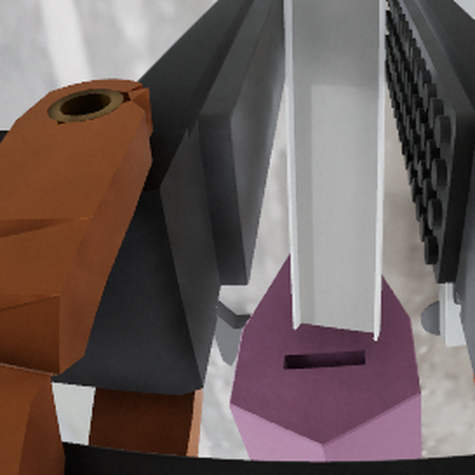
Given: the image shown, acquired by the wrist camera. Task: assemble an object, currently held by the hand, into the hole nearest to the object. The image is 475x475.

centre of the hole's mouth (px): (324, 360)
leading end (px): (336, 330)
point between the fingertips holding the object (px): (334, 28)
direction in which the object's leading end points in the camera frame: [0.00, 0.96, 0.26]
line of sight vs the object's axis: 55.8 deg
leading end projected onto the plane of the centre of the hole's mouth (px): (343, 374)

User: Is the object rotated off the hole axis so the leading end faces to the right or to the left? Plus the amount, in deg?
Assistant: 7.0 deg left

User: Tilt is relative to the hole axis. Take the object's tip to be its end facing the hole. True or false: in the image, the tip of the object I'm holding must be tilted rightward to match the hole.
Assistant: True

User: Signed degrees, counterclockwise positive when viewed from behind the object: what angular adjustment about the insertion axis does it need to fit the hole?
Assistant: +13.6

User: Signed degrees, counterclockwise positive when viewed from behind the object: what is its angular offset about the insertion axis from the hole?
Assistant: -13.6

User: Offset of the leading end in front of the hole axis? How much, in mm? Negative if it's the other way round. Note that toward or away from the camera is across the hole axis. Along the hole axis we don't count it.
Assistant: 5.8

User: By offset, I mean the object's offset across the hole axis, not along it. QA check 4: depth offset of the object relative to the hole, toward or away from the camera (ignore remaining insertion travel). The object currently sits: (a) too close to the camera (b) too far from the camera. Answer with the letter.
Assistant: a

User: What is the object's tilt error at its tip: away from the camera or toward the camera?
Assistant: The tip is off by 10.0° toward the camera.

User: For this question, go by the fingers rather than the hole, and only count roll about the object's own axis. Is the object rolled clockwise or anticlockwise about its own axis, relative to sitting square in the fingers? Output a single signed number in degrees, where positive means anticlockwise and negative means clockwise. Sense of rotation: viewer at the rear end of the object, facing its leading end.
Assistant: -14.8
